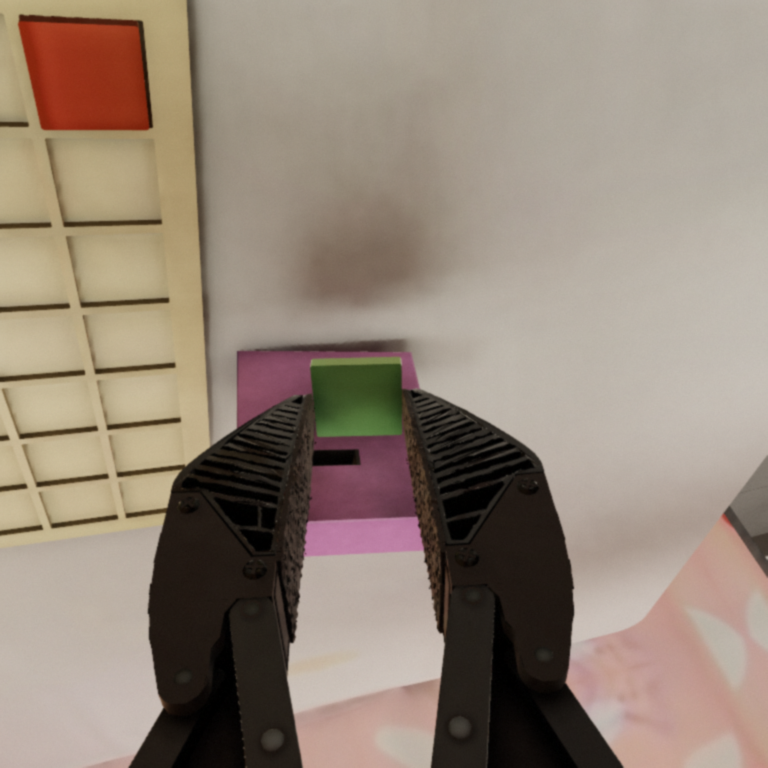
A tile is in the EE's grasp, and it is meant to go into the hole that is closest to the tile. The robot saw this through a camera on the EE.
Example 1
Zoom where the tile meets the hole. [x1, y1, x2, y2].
[230, 290, 520, 580]
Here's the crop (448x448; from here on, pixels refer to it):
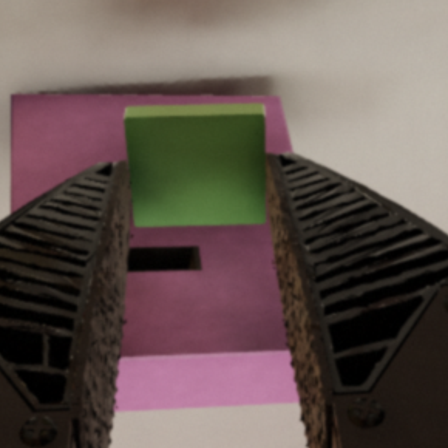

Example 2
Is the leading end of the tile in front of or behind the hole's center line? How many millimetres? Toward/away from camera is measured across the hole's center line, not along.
1.3 mm in front

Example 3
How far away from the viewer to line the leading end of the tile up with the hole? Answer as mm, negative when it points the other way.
1.3

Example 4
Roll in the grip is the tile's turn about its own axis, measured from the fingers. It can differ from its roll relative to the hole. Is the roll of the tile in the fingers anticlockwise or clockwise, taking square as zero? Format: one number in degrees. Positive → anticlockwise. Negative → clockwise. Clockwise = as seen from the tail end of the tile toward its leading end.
-2

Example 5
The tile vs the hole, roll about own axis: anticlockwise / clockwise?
clockwise

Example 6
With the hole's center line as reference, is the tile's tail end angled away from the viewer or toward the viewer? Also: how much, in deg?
10° away

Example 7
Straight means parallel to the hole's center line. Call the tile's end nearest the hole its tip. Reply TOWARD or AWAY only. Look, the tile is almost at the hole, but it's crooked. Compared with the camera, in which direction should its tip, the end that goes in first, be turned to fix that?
AWAY

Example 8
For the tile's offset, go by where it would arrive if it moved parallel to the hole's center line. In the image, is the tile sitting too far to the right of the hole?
Yes

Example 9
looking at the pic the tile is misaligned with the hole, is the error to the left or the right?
to the right

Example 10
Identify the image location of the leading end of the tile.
(200, 219)

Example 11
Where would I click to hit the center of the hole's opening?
(128, 259)

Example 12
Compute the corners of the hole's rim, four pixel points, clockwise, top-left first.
(59, 249), (193, 247), (196, 269), (60, 272)

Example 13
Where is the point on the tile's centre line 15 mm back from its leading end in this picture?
(197, 156)

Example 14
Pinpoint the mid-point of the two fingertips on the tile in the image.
(197, 173)

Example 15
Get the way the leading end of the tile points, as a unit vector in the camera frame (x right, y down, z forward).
[0.02, 0.82, 0.57]

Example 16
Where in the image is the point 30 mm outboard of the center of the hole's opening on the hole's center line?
(139, 160)

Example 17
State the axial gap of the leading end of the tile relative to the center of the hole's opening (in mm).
17.3

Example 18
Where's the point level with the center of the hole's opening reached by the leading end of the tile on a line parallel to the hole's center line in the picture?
(190, 273)

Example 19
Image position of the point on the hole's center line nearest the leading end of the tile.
(134, 204)
